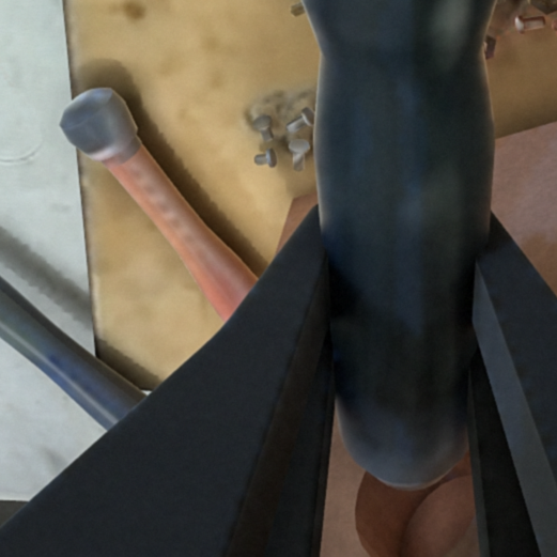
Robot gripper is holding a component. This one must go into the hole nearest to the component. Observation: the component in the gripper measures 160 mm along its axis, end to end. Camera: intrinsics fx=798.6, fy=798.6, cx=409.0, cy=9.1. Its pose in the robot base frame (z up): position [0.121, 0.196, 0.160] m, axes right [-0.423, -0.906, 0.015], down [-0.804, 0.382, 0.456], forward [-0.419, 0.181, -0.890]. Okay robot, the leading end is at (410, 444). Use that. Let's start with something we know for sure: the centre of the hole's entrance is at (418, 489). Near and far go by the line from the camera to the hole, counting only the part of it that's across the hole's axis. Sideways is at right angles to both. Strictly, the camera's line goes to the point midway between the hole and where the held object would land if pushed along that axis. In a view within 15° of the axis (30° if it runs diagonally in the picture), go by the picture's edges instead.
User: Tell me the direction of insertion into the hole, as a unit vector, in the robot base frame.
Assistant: [-1.00, 0.00, 0.00]

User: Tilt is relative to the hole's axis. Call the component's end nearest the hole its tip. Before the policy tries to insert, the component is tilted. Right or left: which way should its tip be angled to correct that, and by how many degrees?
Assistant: Right, 21 degrees

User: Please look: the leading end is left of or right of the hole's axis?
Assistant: right

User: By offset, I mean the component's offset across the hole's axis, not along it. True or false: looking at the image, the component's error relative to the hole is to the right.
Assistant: True

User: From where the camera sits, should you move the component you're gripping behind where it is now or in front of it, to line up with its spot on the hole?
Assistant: Behind

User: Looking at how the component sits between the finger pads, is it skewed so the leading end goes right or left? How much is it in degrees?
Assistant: right, 1°
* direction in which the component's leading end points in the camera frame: [0.01, 0.90, 0.44]
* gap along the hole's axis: 10.2 mm
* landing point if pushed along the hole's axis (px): (440, 484)
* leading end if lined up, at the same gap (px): (388, 449)
